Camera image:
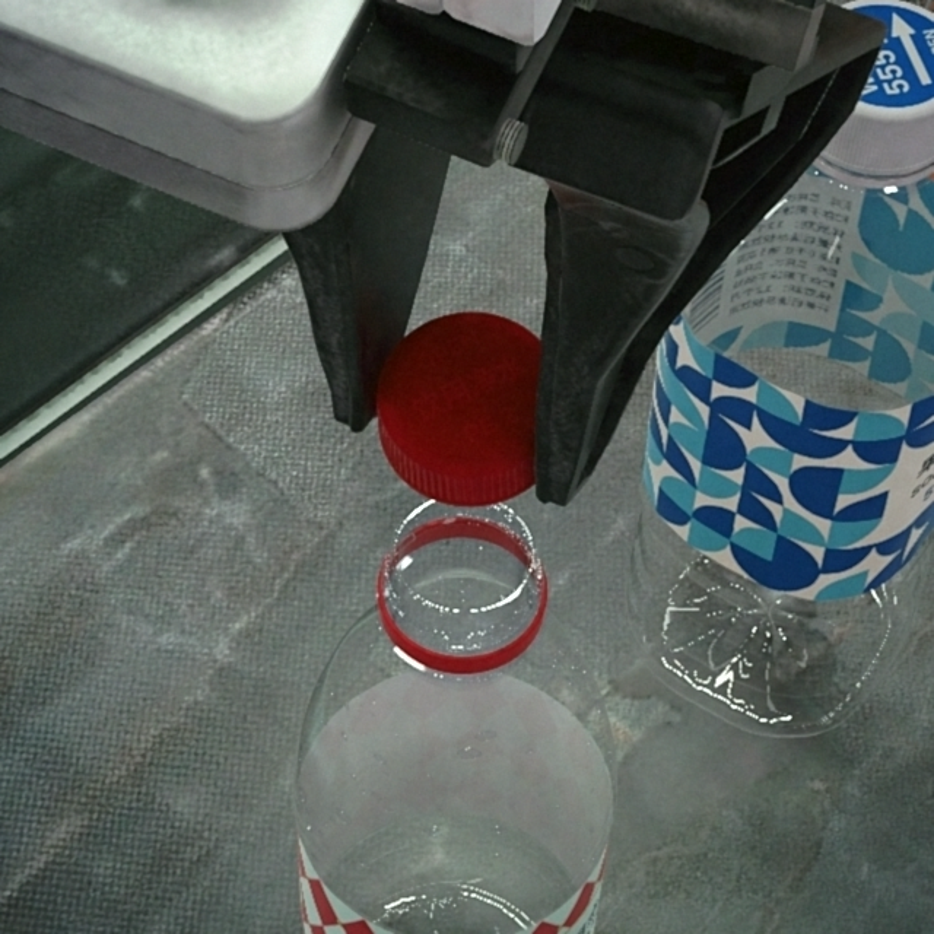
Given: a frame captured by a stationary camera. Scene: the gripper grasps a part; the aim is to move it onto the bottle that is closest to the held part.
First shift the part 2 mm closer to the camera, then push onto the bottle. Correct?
Not yet. Tilt the part's back end 4 degrees right and 9 degrees farther from the camera, pivoting on its bottom. Then make that move, and push it straight on.
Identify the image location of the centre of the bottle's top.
[464, 551]
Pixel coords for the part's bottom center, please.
[472, 422]
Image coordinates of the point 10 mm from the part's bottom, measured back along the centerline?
[469, 392]
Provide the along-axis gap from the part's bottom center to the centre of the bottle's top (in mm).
34
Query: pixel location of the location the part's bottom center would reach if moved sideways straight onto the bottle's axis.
[469, 430]
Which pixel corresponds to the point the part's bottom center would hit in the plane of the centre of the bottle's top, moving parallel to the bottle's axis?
[467, 543]
